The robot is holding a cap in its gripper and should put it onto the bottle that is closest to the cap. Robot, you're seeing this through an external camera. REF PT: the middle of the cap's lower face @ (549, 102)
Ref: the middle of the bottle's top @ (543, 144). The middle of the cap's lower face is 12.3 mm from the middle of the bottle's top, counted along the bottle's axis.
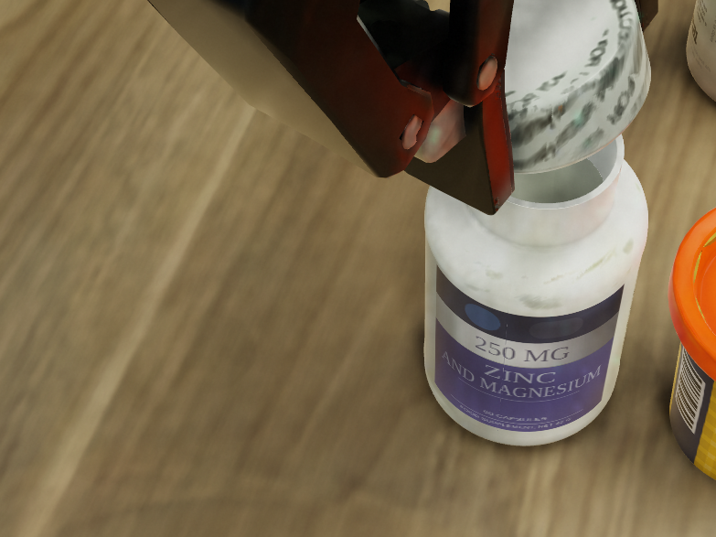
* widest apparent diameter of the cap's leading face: 208 px
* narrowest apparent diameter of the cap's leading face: 133 px
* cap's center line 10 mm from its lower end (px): (534, 62)
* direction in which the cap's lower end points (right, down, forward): [0.34, 0.63, 0.70]
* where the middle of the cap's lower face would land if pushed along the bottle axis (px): (545, 144)

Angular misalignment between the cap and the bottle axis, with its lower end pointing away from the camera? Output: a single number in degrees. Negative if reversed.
-5

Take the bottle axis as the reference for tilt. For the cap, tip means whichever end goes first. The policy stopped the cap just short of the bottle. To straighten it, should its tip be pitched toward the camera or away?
Its tip should be pitched away from the camera.

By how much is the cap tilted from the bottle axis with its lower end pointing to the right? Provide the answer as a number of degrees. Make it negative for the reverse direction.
20

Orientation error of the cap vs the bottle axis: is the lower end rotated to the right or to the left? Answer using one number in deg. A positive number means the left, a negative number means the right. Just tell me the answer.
-20
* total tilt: 21 degrees
